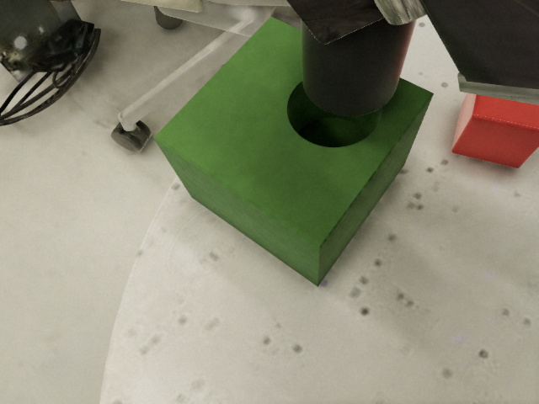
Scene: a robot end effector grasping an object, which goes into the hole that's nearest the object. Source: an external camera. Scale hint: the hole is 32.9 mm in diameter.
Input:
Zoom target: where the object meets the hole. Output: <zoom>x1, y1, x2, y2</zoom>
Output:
<zoom>230, 0, 450, 220</zoom>
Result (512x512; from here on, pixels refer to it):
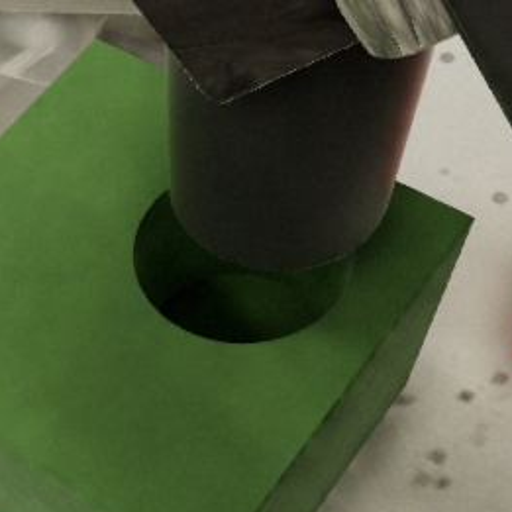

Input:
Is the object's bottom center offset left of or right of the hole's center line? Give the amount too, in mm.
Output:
4.3 mm right

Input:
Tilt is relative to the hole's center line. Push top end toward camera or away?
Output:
toward

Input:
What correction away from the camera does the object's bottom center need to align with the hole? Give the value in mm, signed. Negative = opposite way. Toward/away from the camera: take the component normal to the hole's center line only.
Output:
-6.4

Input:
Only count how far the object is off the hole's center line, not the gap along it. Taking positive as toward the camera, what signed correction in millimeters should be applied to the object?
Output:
+6.4 mm
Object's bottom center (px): (277, 188)
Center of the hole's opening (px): (242, 249)
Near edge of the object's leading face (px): (270, 275)
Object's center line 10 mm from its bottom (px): (284, 136)
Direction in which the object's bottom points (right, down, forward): [0.08, 0.44, 0.90]
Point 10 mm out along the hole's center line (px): (245, 205)
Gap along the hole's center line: 6.5 mm
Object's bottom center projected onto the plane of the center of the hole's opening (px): (274, 217)
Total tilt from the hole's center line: 2°
